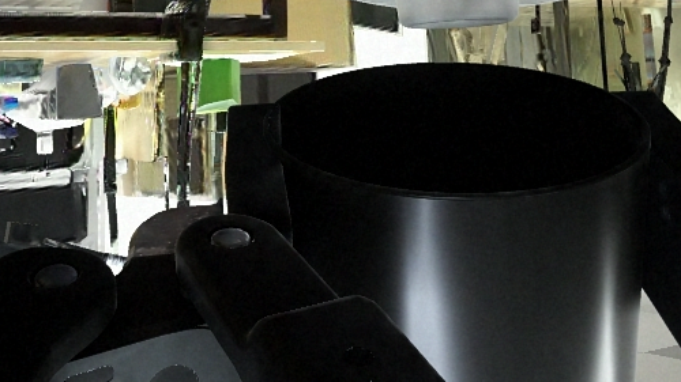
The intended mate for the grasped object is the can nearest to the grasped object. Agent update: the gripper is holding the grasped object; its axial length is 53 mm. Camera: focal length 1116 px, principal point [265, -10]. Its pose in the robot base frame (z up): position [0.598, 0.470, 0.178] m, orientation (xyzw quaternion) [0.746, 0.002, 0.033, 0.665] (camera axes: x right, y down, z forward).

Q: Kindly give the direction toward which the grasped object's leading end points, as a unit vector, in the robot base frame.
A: [-0.01, 0.34, -0.94]
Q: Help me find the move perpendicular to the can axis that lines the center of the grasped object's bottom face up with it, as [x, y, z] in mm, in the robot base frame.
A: [2.0, 0.0, 0.0]
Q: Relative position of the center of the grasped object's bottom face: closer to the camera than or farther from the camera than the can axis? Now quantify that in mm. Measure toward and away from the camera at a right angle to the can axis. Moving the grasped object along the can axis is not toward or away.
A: Can't tell exactly from this view: somewhere between 6.0 mm closer and 6.0 mm farther. A closer look or another angle would help.
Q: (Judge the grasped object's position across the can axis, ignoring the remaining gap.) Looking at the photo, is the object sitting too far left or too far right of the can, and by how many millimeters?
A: Too far left, 1.9 mm
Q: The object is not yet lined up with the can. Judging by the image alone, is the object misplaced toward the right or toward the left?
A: Toward the left
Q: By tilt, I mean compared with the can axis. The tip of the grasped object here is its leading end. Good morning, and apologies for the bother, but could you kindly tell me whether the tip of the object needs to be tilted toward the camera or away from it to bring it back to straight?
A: Away
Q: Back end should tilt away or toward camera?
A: toward
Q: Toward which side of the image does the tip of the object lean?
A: Right
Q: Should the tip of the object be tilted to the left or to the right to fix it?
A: The tip should be tilted to the left.
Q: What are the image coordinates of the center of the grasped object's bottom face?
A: [451, 117]
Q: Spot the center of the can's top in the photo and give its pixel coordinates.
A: [459, 24]
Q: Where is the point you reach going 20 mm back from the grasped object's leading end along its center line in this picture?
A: [450, 249]
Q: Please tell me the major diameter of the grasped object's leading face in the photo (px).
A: 387
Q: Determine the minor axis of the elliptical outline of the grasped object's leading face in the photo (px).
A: 134
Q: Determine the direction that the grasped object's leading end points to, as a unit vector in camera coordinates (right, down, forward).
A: [-0.03, -0.97, -0.23]
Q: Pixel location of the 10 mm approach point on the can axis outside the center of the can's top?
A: [464, 95]
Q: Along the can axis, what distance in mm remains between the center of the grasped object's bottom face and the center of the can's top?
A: 13.0 mm
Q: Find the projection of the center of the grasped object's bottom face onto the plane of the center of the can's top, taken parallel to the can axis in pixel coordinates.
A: [445, 25]
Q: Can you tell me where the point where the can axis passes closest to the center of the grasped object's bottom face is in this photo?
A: [465, 117]
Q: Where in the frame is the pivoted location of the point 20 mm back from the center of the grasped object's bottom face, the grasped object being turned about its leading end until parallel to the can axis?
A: [461, 263]
